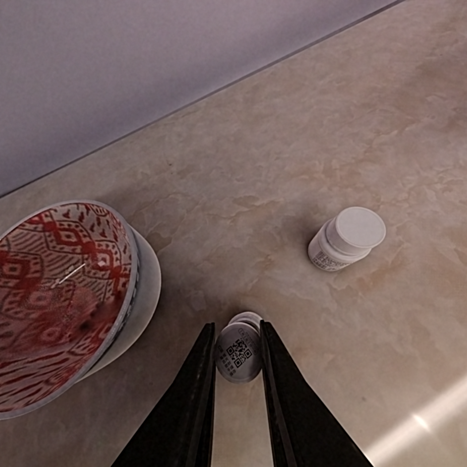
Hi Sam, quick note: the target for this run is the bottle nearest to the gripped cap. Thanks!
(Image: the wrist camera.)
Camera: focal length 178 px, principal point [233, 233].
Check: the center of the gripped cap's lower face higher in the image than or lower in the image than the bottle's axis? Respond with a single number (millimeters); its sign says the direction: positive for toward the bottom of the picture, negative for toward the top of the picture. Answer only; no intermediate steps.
+3

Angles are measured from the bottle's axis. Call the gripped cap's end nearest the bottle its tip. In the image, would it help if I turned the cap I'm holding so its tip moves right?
Yes

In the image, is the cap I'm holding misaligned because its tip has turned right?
No
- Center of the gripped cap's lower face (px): [239, 348]
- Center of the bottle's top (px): [244, 340]
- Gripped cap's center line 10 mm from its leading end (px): [239, 351]
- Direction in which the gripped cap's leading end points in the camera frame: [0.04, 0.44, 0.90]
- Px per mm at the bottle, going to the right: 1.7

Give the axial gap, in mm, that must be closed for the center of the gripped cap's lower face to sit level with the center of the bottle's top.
Can't tell exactly from nearly end-on: probably 5 to 18 mm. A look from the side would settle it.
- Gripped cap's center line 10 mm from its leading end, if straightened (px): [237, 353]
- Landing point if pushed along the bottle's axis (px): [240, 346]
